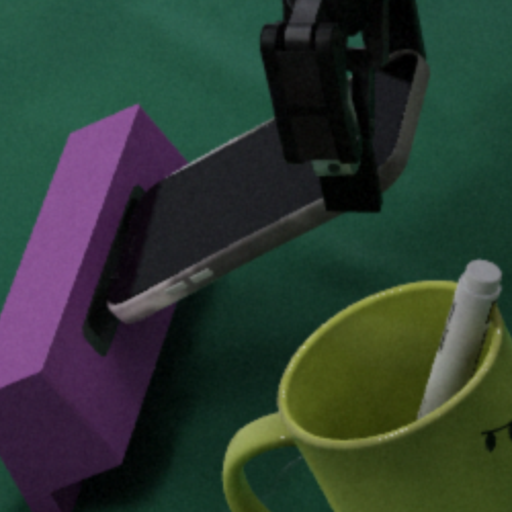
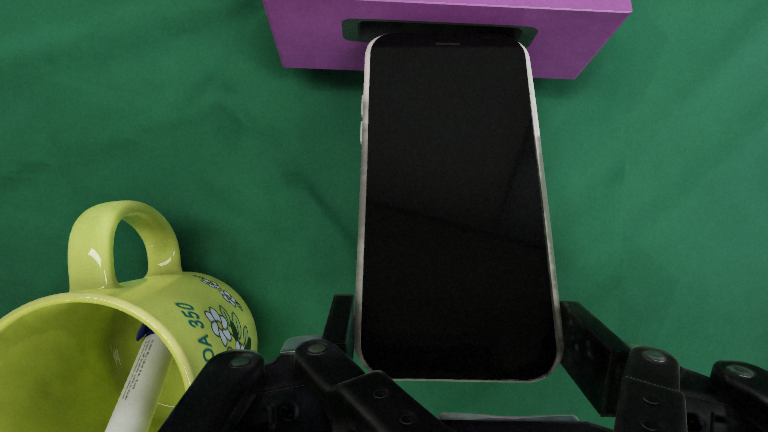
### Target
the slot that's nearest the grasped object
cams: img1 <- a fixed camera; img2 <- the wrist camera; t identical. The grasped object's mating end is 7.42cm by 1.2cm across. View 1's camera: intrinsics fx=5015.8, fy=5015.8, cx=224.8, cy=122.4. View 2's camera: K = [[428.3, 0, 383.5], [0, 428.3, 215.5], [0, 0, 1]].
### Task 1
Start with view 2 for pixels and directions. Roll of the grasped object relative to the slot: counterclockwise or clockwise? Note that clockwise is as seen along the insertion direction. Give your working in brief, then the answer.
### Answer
Across its leading end, its midline runs from [383, 38] to [507, 41]
Matched to the slot, that would run from [383, 36] to [507, 43]
So it's rolled about 2° counterclockwise
Answer: Counterclockwise

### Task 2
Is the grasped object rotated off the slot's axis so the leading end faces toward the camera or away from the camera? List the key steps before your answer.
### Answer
If it were straight, the grasped object would be seen about 53° from end-on
It's seen about 48° from end-on
Its tail end leans 53 - 48 = 5° toward the camera, so its leading end points away from the camera
Answer: Away

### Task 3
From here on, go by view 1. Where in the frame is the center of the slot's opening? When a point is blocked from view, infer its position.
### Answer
[121, 270]

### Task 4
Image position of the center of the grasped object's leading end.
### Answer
[128, 261]

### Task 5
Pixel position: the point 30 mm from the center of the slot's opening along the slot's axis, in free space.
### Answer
[180, 245]

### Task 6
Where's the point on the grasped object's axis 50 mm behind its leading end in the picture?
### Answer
[221, 212]

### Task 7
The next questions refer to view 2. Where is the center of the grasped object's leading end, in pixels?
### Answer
[445, 39]

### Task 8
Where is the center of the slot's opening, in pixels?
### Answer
[438, 34]

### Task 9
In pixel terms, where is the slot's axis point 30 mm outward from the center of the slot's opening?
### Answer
[439, 91]

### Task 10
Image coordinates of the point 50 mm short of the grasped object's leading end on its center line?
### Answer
[448, 133]

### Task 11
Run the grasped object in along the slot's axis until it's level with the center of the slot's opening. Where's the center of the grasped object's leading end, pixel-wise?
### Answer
[445, 34]

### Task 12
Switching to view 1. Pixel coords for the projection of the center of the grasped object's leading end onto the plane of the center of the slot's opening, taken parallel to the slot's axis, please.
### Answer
[122, 264]
